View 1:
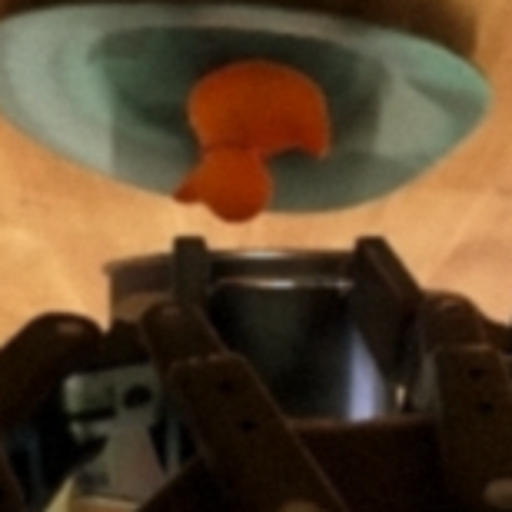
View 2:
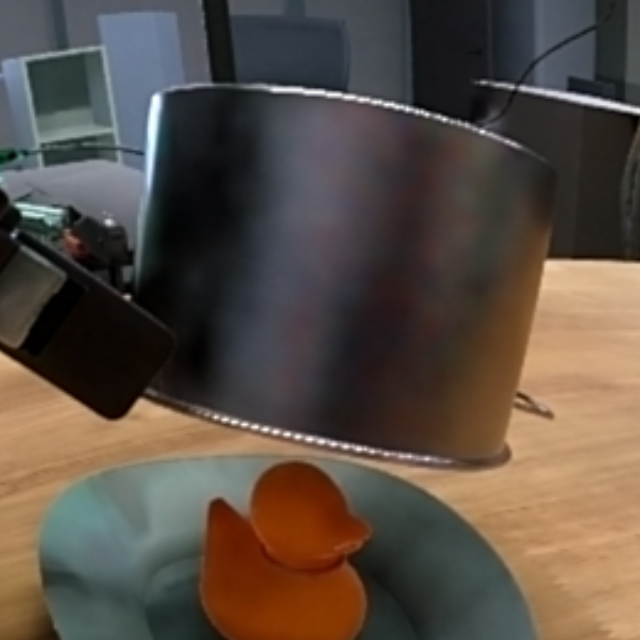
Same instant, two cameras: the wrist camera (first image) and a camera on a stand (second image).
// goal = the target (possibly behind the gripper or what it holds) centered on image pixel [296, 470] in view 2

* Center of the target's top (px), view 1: (232, 217)
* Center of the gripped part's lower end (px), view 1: (252, 267)
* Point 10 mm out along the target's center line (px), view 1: (230, 246)
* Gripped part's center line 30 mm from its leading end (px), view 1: (253, 361)
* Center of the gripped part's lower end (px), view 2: (313, 402)
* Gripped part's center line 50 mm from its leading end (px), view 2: (345, 200)
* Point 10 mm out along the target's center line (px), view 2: (296, 432)
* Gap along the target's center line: 13.2 mm
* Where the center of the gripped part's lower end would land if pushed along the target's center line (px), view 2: (313, 450)
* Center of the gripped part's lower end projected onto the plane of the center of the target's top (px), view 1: (255, 230)
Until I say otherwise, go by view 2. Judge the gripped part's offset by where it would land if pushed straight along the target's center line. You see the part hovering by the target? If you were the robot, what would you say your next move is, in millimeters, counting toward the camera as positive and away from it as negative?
+11.0 mm
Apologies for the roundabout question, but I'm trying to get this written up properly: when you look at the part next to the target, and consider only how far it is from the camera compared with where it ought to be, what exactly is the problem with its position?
It's too far from the camera
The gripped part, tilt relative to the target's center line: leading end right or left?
Left
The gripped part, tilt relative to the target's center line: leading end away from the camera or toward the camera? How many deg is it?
Toward, 12.3°
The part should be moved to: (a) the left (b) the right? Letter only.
a
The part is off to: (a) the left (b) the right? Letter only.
b
